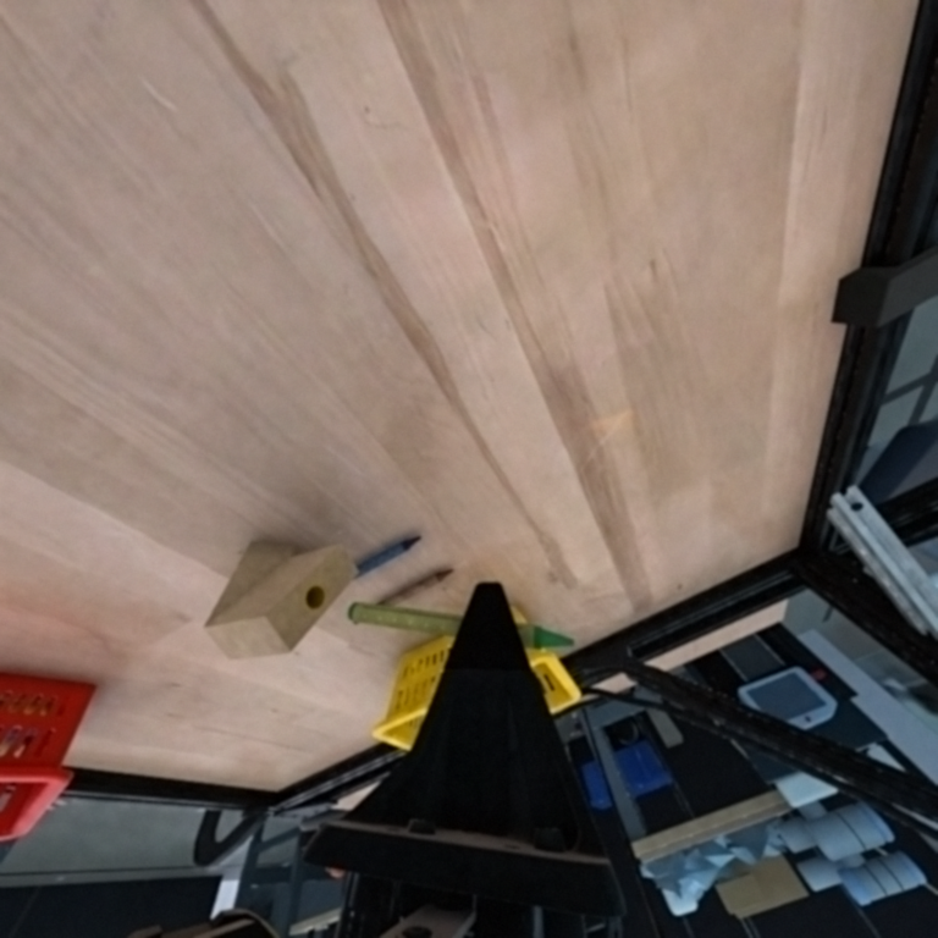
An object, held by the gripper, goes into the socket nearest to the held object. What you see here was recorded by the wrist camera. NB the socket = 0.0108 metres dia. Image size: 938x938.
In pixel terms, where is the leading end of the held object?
[352, 611]
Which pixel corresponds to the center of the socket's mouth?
[315, 597]
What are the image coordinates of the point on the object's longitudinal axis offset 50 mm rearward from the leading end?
[461, 626]
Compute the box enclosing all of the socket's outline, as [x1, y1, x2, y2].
[305, 585, 324, 609]
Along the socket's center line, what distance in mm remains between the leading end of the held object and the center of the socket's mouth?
29.1 mm
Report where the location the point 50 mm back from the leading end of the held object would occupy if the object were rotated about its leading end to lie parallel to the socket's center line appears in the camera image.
[451, 594]
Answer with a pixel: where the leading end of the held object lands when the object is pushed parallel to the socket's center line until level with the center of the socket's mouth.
[306, 618]
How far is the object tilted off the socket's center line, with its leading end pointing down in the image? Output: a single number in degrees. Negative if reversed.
-14.3
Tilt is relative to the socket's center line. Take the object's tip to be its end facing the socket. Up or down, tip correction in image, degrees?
Down 14.3°
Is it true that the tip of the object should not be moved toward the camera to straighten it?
Yes
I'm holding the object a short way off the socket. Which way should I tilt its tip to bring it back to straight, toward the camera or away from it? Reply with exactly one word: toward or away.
away
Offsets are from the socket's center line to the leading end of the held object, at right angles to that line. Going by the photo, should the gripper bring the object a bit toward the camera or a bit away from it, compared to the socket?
A bit away from the camera, 4.7 mm.
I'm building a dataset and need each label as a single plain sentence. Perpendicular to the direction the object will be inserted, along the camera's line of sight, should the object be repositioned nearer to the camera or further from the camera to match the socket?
It should be repositioned further from the camera.
